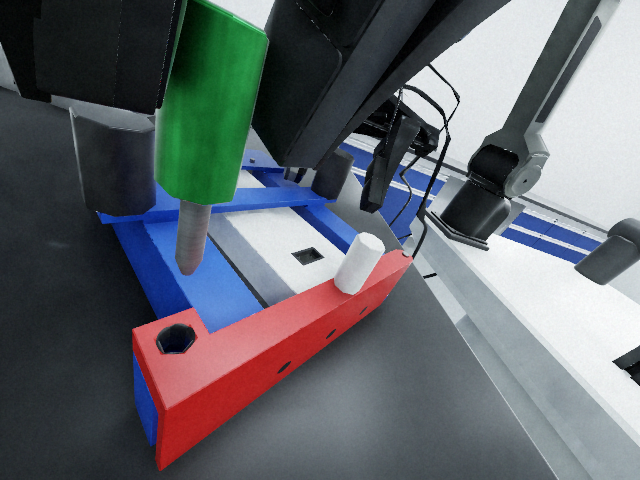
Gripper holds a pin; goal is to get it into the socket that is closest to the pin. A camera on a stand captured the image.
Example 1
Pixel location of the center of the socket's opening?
[176, 338]

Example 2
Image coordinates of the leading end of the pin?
[187, 272]

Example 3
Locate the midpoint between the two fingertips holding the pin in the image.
[208, 118]

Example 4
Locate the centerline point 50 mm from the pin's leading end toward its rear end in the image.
[218, 35]

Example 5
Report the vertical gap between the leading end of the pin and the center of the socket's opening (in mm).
19.5 mm

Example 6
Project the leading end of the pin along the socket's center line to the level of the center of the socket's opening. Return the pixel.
[181, 320]

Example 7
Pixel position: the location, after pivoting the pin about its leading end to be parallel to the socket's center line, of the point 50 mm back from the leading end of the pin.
[216, 34]

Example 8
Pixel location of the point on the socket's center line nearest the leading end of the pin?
[182, 289]

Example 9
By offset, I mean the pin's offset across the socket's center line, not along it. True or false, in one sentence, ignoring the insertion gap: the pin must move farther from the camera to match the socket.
False, it must not move farther from the camera.

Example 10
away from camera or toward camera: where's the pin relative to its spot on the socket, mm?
away from camera, 5.7 mm

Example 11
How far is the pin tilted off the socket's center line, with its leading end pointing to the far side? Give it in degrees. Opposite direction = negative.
+1
